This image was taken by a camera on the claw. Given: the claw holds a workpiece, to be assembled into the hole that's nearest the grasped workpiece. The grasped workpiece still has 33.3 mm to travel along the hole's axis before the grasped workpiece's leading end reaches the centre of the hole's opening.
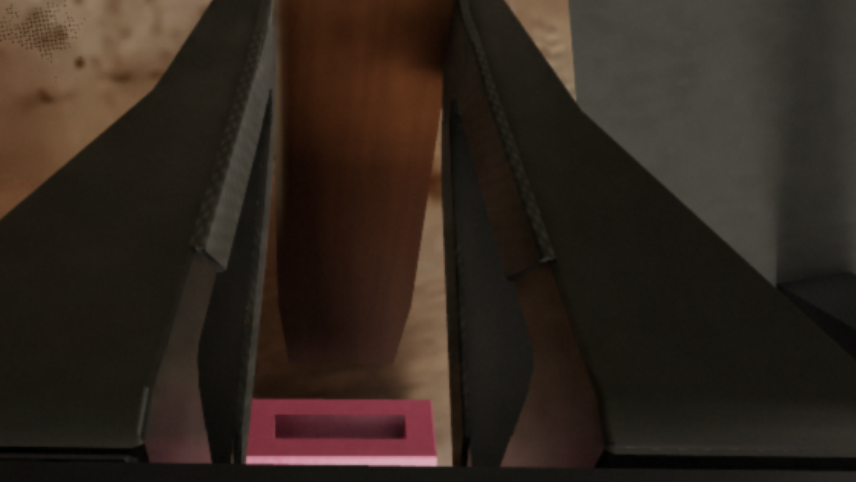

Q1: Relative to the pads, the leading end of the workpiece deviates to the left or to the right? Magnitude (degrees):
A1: 0°

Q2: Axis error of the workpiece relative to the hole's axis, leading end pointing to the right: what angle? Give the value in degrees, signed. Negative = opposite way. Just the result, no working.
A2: -1

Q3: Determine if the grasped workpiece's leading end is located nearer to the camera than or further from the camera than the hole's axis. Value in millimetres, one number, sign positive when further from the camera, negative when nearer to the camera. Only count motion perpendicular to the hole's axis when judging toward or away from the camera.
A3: -15.5

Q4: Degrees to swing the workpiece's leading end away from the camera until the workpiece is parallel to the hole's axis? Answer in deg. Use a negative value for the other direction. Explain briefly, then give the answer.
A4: If it were straight, the workpiece would be seen about 47° from end-on
It's seen about 30° from end-on
Its rear end leans 47 - 30 = 17° nearer to the camera, so its leading end points further from the camera
Answer: -17
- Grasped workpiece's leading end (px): (341,360)
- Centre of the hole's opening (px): (340,426)
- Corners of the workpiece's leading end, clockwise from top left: (288,355), (393,357), (393,364), (288,362)
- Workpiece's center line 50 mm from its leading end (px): (352,191)
